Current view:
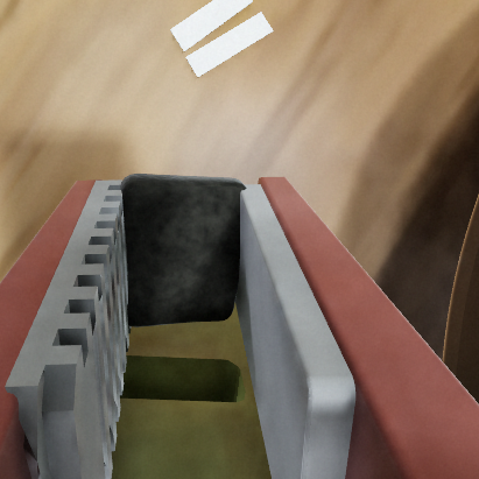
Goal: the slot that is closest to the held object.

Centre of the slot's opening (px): (169, 377)
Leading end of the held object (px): (177, 320)
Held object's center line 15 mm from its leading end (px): (185, 224)
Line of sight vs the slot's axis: 57°
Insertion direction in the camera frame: [-0.08, 0.96, 0.27]
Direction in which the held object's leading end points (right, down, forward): [-0.08, 0.93, 0.36]
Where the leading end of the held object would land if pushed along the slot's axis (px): (173, 371)
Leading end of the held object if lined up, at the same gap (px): (173, 325)

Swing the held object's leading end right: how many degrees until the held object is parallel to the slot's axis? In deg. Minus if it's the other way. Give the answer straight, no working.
0

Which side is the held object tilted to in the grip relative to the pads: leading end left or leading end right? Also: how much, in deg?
5° left

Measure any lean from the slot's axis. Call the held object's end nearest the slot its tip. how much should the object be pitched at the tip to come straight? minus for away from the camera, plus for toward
+5°

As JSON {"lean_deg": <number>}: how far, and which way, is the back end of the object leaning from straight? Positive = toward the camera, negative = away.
{"lean_deg": 5}

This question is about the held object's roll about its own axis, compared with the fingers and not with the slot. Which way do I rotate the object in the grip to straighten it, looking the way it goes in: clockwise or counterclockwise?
clockwise

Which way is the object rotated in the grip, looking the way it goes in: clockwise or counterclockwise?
counterclockwise

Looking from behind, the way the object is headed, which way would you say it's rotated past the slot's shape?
Counterclockwise.

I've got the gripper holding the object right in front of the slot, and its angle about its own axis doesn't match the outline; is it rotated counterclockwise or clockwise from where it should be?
It's rotated 8° counterclockwise from where it should be.

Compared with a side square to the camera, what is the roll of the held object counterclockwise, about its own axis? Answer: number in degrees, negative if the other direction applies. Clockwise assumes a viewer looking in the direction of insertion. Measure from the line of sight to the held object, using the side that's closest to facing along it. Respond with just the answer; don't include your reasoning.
11

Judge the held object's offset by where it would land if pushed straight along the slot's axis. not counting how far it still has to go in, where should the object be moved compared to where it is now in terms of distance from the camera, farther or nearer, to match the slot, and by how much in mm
nearer, 2 mm

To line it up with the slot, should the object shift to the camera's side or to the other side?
the camera's side
